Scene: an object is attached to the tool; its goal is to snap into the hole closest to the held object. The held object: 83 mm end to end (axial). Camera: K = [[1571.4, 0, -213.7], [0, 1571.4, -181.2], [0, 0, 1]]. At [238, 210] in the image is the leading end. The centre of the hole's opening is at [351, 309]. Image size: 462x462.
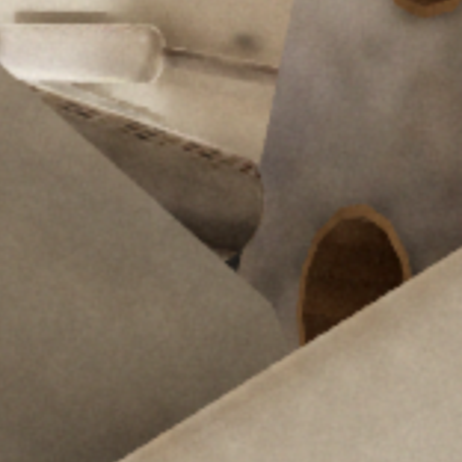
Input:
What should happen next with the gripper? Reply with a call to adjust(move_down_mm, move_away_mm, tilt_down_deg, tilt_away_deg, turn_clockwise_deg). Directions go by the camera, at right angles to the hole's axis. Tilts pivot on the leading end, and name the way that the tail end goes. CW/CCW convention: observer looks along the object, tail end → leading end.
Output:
adjust(5.6, -4.1, 8, 11, 0)
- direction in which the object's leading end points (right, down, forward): [0.90, 0.33, 0.30]
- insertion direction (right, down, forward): [0.98, 0.15, 0.16]
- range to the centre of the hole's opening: 11.5 cm
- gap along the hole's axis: 6 mm
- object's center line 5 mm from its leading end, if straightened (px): [170, 203]
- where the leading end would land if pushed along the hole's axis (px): [321, 220]
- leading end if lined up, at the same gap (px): [264, 299]
